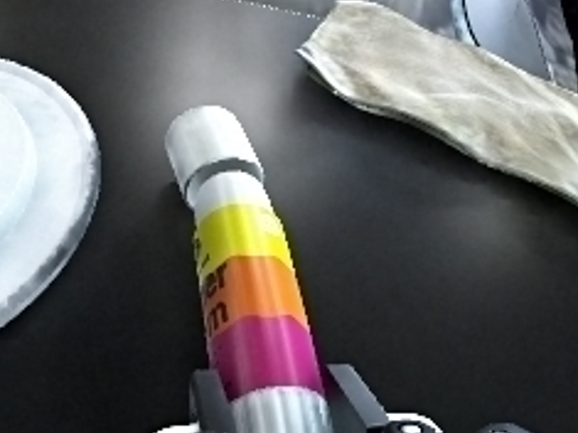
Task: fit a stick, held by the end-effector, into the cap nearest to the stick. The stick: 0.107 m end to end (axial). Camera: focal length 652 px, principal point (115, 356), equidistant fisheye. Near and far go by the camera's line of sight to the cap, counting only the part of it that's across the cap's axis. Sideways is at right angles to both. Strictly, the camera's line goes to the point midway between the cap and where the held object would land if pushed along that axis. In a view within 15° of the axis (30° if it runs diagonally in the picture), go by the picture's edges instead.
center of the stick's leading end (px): (229, 197)
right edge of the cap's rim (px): (260, 172)
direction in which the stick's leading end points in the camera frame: [-0.01, -0.80, 0.60]
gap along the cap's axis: 8 mm
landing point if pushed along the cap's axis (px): (223, 181)
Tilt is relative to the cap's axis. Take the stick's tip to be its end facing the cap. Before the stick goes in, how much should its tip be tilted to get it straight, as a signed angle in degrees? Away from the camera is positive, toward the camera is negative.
-9°
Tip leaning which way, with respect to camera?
Away from the camera.
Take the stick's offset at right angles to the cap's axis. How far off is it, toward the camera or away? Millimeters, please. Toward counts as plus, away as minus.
+3 mm
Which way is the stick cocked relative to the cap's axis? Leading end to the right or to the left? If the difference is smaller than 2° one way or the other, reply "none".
right
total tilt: 11°
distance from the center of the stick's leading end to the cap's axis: 3 mm
